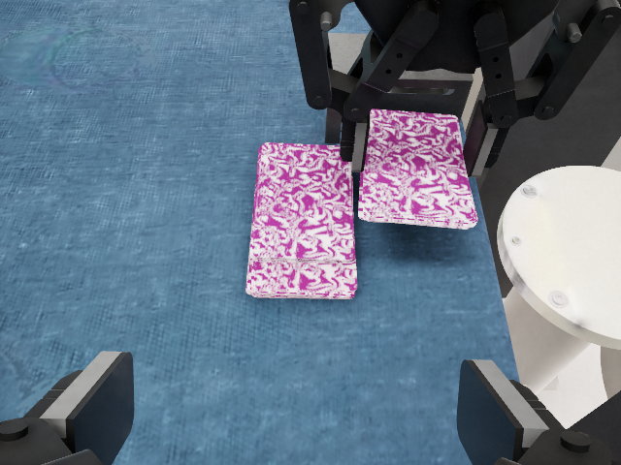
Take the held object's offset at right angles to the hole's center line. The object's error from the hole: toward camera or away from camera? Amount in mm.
Away from camera, 11.3 mm.
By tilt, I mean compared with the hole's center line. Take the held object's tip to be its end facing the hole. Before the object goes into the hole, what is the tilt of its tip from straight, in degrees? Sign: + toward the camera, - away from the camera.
-7°
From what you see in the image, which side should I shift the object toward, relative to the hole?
The left
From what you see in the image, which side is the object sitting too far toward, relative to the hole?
The right
